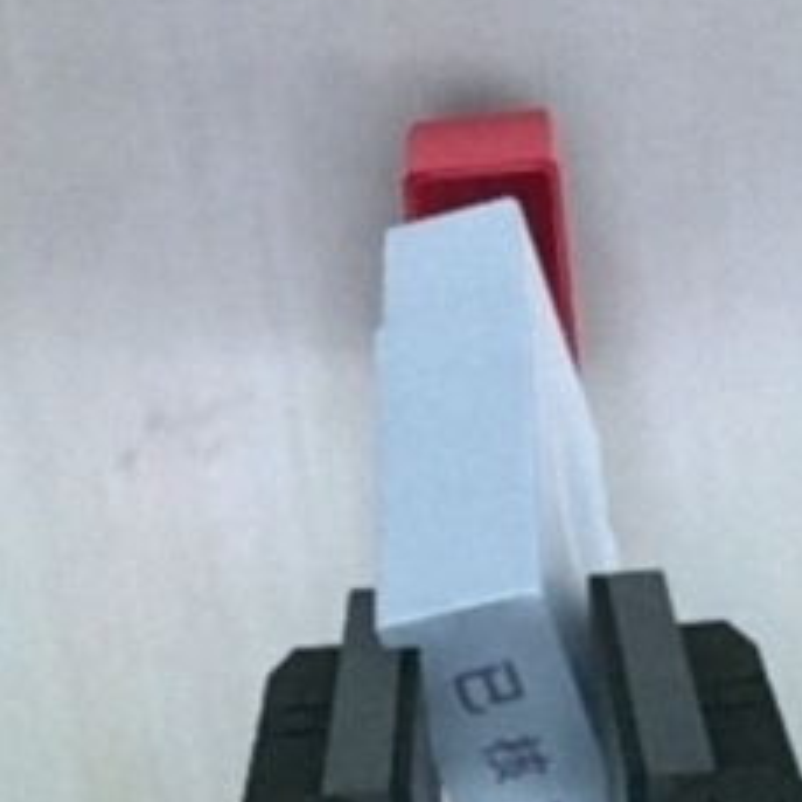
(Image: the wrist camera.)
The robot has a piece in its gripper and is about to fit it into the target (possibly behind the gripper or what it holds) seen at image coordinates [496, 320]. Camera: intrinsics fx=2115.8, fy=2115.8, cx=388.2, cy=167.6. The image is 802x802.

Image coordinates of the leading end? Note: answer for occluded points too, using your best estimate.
(494, 339)
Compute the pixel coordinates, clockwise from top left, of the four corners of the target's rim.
(410, 180), (550, 166), (579, 455), (444, 467)
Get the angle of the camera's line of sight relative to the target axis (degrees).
21
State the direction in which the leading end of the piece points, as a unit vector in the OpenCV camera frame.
[0.02, -0.50, 0.87]
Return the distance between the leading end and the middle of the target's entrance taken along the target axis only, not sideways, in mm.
5
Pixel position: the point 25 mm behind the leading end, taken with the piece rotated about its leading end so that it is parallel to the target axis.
(496, 430)
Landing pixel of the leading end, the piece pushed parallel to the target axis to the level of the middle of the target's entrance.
(494, 322)
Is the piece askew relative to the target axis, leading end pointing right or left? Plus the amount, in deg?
1 degree left
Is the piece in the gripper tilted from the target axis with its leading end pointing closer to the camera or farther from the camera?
closer
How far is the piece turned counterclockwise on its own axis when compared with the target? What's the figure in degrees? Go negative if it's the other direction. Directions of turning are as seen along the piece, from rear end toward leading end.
+11
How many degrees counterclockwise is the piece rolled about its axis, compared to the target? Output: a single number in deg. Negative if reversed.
+11
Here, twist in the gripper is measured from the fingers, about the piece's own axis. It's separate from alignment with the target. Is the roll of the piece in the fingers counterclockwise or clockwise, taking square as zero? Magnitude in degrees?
13 degrees counterclockwise
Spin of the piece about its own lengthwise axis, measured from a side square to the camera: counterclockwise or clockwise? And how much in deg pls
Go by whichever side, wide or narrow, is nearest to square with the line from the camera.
14 degrees counterclockwise
